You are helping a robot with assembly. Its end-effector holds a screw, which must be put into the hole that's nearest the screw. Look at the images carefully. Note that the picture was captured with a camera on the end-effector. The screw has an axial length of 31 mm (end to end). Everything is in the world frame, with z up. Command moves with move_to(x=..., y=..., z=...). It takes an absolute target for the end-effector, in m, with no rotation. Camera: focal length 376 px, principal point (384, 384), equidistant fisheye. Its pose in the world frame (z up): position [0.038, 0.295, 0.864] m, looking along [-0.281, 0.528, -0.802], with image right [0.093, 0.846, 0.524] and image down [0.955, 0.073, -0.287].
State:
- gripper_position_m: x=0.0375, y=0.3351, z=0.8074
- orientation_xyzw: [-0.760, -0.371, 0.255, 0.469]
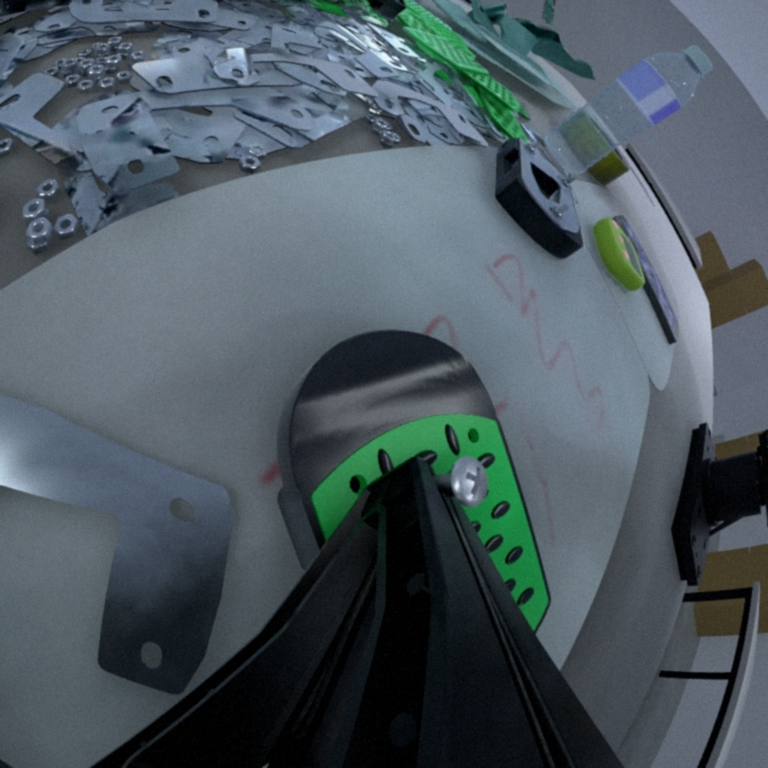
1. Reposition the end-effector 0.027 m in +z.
move_to(x=0.0375, y=0.3351, z=0.8344)
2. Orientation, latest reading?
[-0.760, -0.371, 0.255, 0.469]
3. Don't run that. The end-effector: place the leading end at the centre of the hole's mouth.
move_to(x=0.0350, y=0.3348, z=0.8053)
